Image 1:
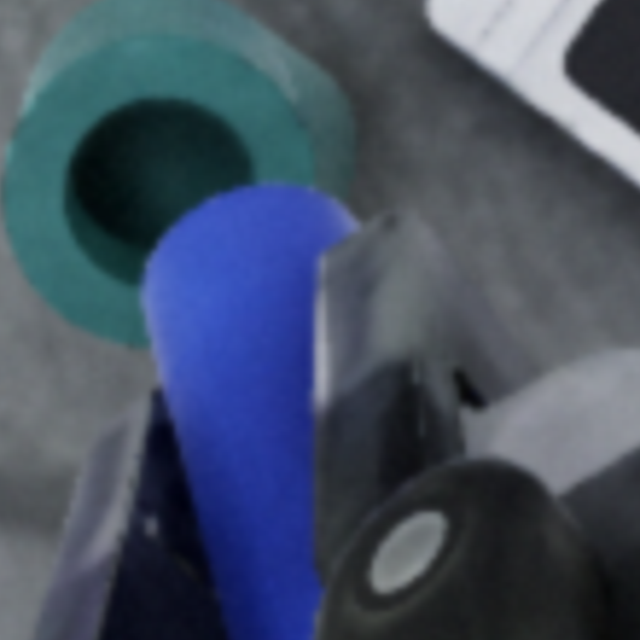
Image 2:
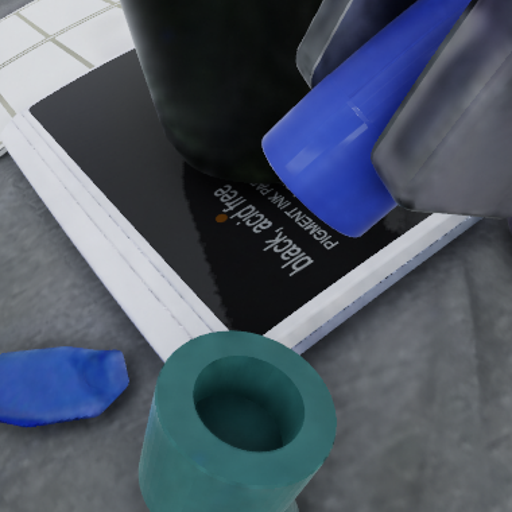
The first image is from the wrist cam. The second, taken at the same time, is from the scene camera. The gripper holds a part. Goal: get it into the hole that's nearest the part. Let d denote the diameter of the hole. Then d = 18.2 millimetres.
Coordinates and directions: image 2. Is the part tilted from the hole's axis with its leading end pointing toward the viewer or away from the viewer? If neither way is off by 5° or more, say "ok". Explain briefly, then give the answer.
If it were straight, the part would be seen about 62° from end-on
It's seen about 75° from end-on
Its tail end leans 75 - 62 = 13° away from the viewer, so its leading end points toward the viewer
Answer: toward
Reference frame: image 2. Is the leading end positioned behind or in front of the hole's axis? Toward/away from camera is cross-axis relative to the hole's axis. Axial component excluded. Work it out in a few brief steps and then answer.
Image 2: leading end at (312, 185), hole at (250, 401)
Image 1: leading end at (255, 275), hole at (160, 193)
Let g be the gap along the axis, d the offset away from image 2's camera, and s the offset to the right in image 2
s ≈ -4.6 mm
In image 2 it looks 26.7 mm out along the axis: 0.63 g + 0.78 d + 0.03 s = 26.7
In image 1 it looks 7.1 mm across the axis (right is positive): 1.0 d - 0.05 s = 7.1
Solving: g = 34.1 mm, d = 6.9 mm
Answer: behind
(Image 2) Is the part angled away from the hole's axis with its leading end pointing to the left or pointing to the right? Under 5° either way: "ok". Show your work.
Leading end at (312, 185)
10 mm back along its center line: (372, 131)
If it were straight, that would be at (344, 117)
The difference has a component of 31.4 px to the right
At about 8.72 px/mm, that's 31.4 / 8.72 = 3.6 mm
Its tail end leans asin(3.6 / 10) = 21° that way, so its leading end points to the left
Answer: left
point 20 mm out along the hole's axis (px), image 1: (159, 267)
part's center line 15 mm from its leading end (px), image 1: (305, 431)
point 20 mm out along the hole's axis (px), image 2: (293, 313)
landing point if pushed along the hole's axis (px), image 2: (237, 359)
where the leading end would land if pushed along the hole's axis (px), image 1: (235, 147)
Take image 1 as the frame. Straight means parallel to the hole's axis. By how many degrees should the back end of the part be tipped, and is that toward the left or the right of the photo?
8°, toward the left.
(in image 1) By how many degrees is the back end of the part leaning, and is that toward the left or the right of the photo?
8°, toward the right.
